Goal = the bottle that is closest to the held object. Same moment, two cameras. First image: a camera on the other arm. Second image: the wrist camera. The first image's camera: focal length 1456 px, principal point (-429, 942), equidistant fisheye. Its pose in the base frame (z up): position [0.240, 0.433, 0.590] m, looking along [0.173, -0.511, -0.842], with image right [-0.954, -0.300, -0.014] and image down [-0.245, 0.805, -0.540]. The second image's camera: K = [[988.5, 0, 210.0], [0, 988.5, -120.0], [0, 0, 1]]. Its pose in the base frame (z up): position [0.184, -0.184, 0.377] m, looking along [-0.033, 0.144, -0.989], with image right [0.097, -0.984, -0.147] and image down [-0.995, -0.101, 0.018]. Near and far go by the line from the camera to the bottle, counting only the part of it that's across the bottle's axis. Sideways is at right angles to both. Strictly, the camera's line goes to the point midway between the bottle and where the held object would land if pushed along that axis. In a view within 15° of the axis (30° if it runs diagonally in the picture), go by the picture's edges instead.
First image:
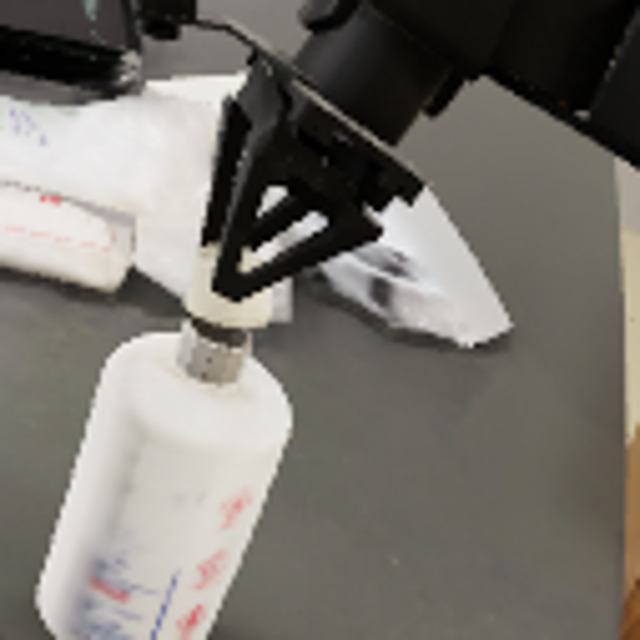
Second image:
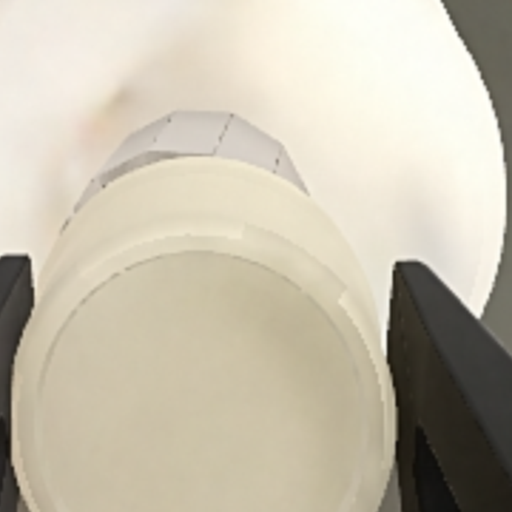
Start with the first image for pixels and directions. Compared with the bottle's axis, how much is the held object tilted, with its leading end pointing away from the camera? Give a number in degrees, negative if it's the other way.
-6

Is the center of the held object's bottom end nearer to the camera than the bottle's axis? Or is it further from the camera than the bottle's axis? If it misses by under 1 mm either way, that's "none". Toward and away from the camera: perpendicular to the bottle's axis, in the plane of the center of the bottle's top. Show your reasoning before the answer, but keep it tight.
The first image: leading end at (226, 310), bottle at (218, 329)
The second image: leading end at (204, 326), bottle at (177, 274)
Let g be the gap along the axis, d the offset away from the first image's camera, and s the offset to the right in the first image
s ≈ 0.9 mm
In the first image it looks 9.8 mm out along the axis: 0.88 g + 0.48 d = 9.8
In the second image it looks 5.3 mm across the axis (right is positive): 0.99 d + 0.12 s = 5.3
Solving: g = 8.3 mm, d = 5.2 mm
=> further
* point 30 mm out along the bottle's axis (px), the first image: (235, 275)
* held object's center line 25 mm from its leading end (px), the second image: (199, 422)
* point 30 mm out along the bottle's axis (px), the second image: (122, 402)
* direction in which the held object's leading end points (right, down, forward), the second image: [0.01, 0.09, 1.00]
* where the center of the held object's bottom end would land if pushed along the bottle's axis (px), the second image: (214, 295)
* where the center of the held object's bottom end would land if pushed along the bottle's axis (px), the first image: (222, 325)
